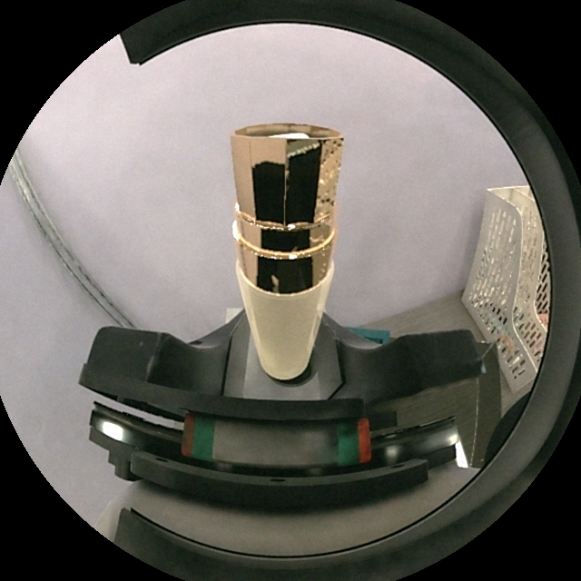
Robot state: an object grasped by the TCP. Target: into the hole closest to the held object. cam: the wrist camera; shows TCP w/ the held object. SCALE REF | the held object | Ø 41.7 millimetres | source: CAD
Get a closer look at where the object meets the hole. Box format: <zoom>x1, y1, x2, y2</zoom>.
<zoom>170, 180, 430, 440</zoom>
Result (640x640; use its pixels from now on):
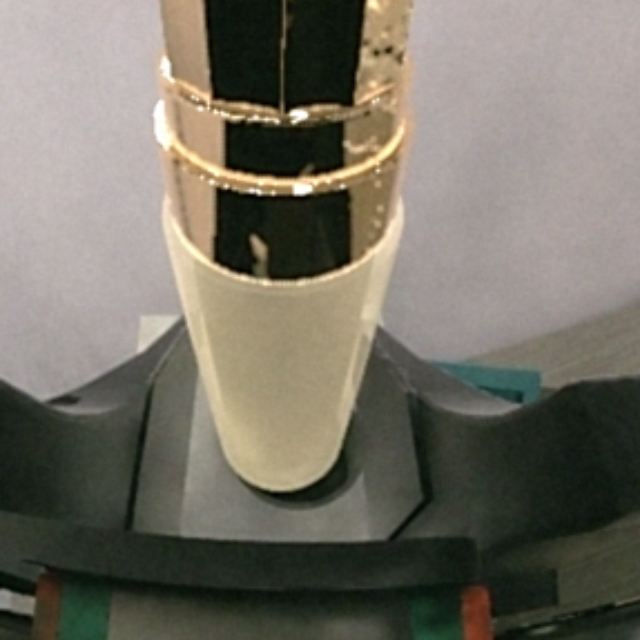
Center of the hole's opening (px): (298, 443)
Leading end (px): (281, 434)
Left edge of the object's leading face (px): (222, 431)
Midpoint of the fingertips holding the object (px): (283, 307)
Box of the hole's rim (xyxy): [236, 388, 359, 502]
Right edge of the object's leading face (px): (340, 436)
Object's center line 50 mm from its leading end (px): (281, 368)
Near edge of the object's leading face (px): (278, 491)
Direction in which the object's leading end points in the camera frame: [-0.03, 0.62, 0.78]
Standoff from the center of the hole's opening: 0.3 mm
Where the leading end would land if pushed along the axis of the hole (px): (281, 434)
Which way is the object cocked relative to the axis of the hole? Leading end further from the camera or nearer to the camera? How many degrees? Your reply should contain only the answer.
Nearer, 1°
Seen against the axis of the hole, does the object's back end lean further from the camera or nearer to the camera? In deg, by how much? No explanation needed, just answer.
Further, 1°
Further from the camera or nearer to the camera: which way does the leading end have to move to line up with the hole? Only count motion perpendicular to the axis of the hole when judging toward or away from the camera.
Nearer
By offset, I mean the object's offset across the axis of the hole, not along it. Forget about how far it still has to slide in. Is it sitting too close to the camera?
No
